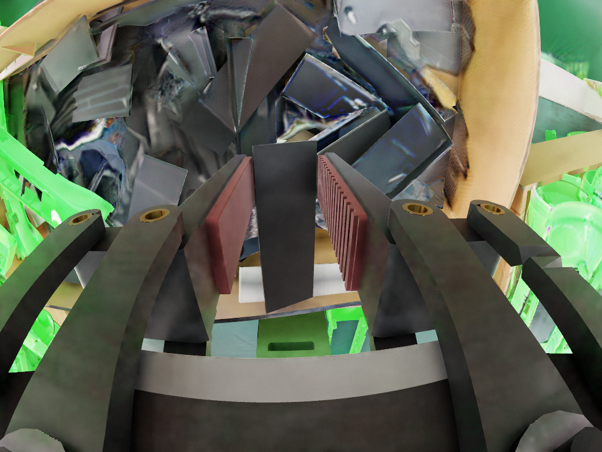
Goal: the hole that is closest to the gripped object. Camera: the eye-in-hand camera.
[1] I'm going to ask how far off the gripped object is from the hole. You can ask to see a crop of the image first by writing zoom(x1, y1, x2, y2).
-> zoom(80, 102, 430, 452)
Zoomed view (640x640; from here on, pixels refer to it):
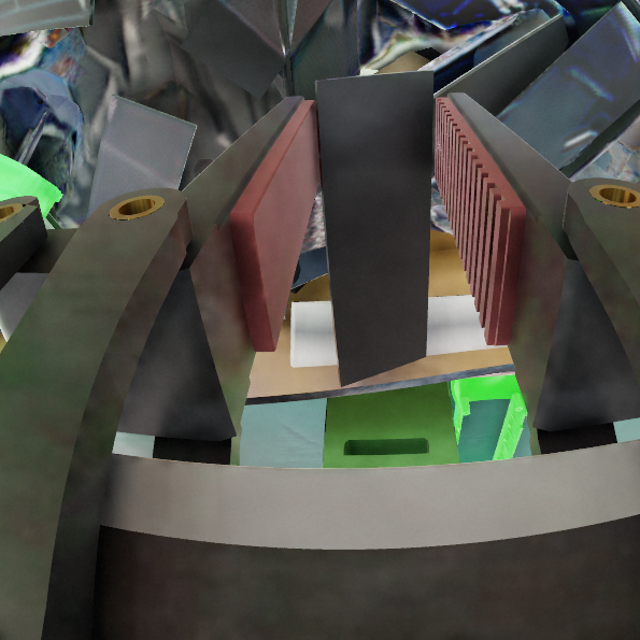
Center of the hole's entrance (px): [386, 446]
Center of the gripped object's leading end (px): [383, 369]
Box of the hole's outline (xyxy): [343, 438, 429, 455]
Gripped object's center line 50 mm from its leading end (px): [378, 233]
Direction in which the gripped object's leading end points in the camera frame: [0.00, 0.89, 0.45]
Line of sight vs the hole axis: 33 deg
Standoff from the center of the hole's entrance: 59.0 mm
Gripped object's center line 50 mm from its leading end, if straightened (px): [379, 241]
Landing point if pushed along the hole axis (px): [386, 462]
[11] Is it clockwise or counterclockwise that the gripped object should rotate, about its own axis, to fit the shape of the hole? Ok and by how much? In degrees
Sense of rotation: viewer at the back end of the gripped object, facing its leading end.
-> Clockwise, 26 deg
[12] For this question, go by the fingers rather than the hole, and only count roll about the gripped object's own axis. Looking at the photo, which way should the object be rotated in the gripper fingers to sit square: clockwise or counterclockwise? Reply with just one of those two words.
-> clockwise
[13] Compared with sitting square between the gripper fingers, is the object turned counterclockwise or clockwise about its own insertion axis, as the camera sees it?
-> Counterclockwise
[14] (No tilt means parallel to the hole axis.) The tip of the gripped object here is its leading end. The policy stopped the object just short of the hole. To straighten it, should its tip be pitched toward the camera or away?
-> Its tip should be pitched away from the camera.
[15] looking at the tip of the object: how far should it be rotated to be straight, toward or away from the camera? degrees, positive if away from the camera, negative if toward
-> +5°
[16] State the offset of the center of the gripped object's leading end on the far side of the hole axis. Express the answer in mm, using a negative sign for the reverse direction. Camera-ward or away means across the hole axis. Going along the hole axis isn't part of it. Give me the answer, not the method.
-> -8.0
